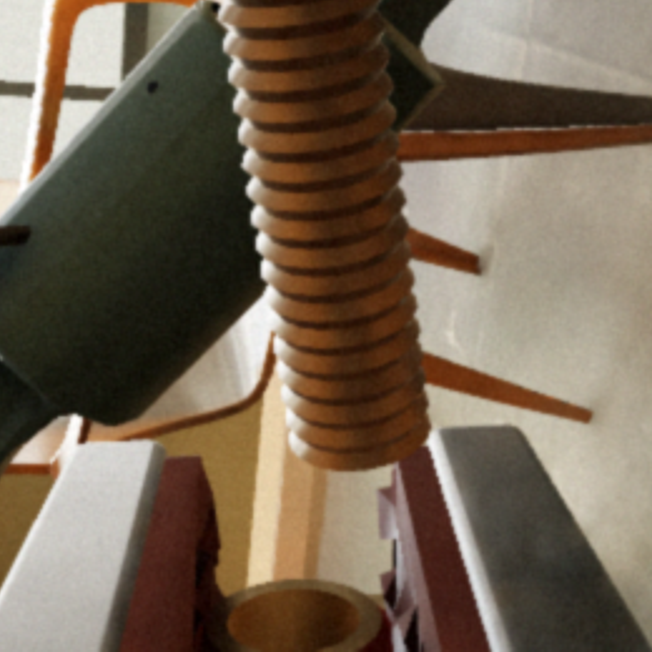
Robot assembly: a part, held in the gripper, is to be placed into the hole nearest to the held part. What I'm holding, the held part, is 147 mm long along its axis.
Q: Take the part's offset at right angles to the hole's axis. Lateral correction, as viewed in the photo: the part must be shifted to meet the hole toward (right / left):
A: Left
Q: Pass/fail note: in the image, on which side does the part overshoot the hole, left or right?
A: Right
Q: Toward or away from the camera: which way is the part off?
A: Toward the camera
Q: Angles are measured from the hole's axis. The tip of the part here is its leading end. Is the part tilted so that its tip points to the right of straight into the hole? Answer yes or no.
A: yes
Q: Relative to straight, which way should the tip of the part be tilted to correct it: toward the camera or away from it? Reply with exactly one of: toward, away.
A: toward
